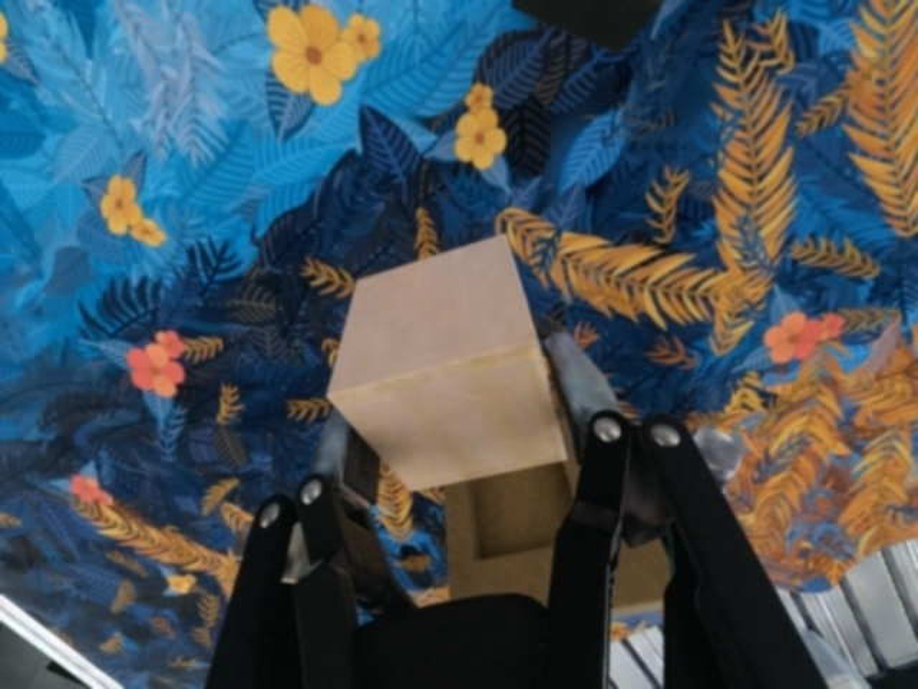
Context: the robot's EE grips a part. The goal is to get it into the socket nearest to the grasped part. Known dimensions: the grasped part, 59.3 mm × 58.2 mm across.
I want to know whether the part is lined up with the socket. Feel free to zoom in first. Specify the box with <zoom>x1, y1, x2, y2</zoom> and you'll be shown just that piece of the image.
<zoom>220, 200, 660, 640</zoom>
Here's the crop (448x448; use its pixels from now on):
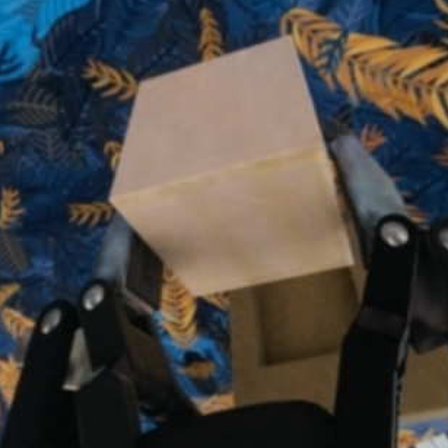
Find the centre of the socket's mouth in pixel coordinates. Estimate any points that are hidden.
[304, 301]
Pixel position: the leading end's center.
[264, 216]
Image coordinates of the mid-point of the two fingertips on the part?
[239, 165]
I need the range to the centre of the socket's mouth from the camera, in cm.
24.7 cm
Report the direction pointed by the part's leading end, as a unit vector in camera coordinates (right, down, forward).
[0.31, 0.69, 0.65]
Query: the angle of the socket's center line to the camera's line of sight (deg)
26°
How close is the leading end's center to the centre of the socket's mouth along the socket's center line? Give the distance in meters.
0.0943 m
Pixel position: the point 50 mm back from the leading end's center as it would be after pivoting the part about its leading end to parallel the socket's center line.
[223, 129]
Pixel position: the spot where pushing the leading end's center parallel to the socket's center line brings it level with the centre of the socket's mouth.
[307, 310]
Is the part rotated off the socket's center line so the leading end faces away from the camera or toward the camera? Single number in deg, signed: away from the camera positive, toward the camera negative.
0
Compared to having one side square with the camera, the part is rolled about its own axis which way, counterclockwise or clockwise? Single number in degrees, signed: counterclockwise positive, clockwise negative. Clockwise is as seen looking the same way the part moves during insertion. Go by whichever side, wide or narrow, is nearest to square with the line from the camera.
-15
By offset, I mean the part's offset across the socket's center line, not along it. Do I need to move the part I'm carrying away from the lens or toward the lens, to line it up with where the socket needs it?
I need to move it away from the lens.
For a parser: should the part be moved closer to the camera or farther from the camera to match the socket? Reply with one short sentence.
It should be moved farther from the camera.
